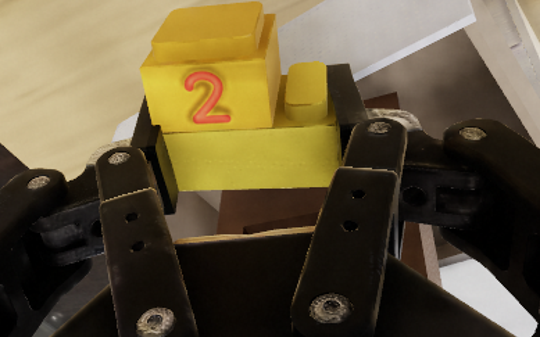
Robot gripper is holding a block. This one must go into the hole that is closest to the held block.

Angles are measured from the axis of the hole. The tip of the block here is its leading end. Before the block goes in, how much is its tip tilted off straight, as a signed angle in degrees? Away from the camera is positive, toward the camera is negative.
-6°
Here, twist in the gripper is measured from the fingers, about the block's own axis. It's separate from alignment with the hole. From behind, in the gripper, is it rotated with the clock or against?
with
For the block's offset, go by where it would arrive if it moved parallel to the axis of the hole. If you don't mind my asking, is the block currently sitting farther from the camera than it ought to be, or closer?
farther
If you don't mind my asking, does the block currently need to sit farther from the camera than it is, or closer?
closer
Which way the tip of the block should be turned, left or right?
It should be turned to the right.
